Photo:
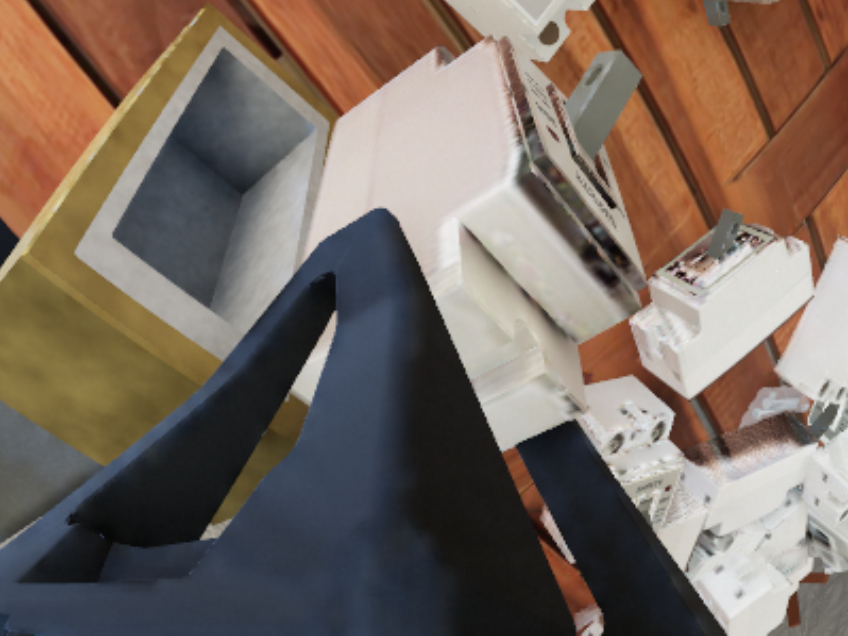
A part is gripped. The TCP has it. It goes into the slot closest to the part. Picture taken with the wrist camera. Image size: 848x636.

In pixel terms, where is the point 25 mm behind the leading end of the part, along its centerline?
[472, 215]

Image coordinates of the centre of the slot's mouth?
[243, 173]

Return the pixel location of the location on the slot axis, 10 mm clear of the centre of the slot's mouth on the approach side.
[273, 146]

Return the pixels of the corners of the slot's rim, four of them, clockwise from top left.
[223, 46], [324, 134], [277, 356], [110, 236]

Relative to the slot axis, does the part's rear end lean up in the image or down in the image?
down

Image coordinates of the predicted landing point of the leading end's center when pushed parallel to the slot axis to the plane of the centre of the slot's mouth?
[332, 304]

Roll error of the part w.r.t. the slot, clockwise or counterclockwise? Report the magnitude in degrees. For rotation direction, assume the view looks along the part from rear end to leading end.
1° clockwise

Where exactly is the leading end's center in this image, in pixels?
[372, 277]

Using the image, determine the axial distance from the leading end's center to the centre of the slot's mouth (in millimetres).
11.8

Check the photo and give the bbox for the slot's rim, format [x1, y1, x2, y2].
[110, 46, 324, 356]

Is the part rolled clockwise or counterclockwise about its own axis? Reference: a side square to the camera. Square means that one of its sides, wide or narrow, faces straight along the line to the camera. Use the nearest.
counterclockwise
